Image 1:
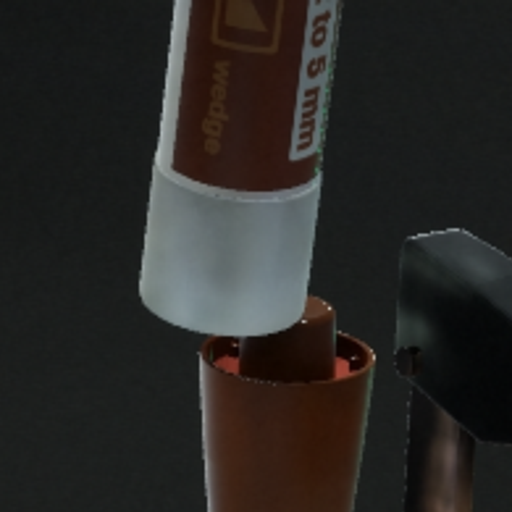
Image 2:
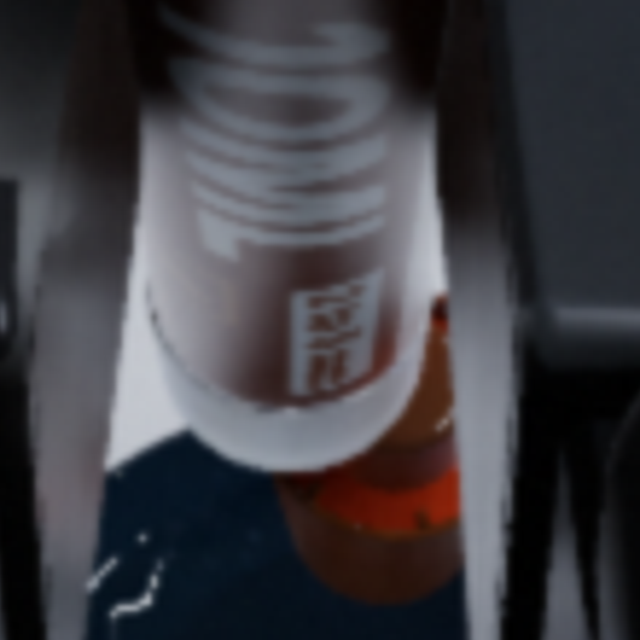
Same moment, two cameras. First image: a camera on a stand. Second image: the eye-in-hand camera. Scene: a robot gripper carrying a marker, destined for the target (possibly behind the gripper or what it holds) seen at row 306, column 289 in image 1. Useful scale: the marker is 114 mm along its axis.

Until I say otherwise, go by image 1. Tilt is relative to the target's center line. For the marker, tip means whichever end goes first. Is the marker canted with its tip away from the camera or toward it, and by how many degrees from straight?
Tip away from the camera, 5.8°
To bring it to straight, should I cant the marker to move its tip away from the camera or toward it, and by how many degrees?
Tip toward the camera, 5.8°
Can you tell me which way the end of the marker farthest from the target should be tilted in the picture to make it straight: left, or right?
Left
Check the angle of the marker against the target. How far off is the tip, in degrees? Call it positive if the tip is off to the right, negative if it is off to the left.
-4.2°
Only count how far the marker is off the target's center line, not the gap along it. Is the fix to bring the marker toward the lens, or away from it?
Away from the lens, 3 mm.
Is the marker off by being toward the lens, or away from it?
Toward the lens, 3 mm.
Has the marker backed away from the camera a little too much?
No
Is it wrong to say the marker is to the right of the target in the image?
Yes
